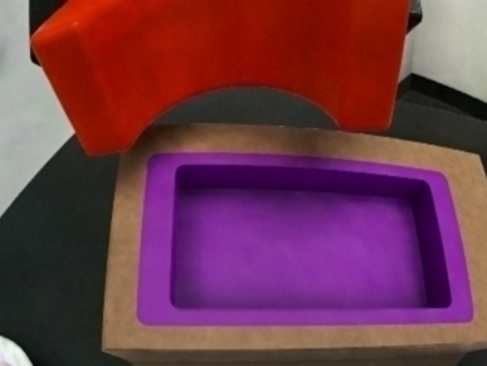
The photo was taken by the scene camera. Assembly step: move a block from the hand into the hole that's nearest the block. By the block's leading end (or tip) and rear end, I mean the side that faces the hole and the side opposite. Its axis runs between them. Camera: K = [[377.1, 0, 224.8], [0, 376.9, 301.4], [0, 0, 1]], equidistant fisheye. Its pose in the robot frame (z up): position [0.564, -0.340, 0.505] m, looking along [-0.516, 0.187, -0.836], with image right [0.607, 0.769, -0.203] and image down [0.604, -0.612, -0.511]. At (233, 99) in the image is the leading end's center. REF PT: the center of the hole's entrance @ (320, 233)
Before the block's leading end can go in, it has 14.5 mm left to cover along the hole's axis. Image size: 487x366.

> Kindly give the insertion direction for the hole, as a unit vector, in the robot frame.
[-0.38, 0.01, -0.92]

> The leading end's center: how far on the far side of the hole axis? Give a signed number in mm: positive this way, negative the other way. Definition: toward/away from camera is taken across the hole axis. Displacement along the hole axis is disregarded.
18

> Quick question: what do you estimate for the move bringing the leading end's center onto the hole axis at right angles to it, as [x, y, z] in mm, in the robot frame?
[29.7, -0.6, -12.4]

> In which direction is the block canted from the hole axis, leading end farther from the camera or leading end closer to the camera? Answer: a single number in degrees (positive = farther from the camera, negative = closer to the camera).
-10

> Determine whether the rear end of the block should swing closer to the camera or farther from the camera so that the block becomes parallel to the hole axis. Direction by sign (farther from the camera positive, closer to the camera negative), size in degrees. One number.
-10

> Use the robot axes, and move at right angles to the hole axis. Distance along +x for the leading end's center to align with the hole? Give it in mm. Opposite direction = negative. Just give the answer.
30

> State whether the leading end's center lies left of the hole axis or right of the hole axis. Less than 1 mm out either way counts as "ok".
left

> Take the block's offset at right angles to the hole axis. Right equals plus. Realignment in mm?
27 mm

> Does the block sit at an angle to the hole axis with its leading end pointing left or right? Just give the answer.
right

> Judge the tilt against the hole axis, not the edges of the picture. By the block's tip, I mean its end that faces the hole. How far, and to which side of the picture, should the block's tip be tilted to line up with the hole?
13° to the left

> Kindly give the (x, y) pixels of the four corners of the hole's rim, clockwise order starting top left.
(175, 164), (428, 180), (452, 308), (169, 308)

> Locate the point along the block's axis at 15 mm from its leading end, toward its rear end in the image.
(223, 38)

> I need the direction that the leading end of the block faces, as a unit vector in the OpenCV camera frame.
[0.14, 0.45, 0.88]

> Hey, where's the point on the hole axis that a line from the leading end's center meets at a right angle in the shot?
(340, 203)

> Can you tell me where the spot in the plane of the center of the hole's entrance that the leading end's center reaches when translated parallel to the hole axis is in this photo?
(230, 139)

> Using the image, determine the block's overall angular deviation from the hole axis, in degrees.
17
